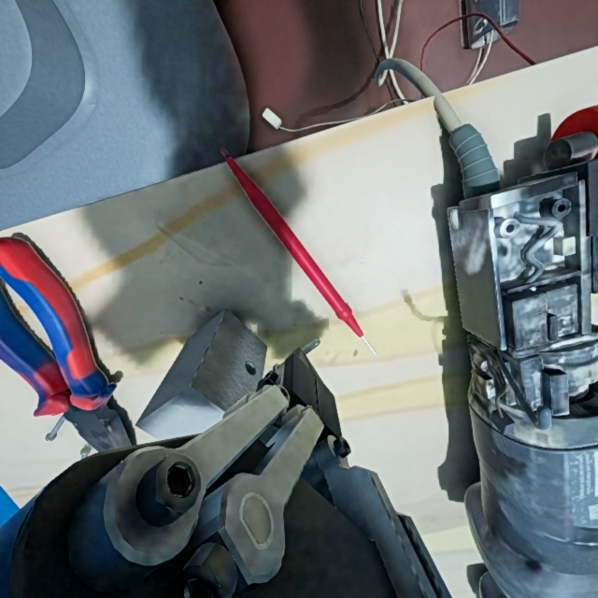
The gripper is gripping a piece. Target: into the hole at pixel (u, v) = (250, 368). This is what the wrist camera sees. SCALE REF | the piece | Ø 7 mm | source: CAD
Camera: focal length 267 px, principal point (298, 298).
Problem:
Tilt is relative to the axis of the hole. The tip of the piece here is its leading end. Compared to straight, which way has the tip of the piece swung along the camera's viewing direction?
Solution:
Away from the camera

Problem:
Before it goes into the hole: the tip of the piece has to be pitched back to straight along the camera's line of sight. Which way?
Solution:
Toward the lens

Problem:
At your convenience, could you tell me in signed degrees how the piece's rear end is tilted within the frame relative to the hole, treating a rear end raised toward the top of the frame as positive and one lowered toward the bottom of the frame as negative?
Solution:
+2°

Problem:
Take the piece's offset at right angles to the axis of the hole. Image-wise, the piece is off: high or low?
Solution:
Low

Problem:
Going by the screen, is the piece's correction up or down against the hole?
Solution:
The correction is up on the screen.

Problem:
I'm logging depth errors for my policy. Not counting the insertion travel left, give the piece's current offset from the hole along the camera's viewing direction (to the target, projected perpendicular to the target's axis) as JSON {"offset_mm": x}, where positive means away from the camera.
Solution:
{"offset_mm": 6.5}
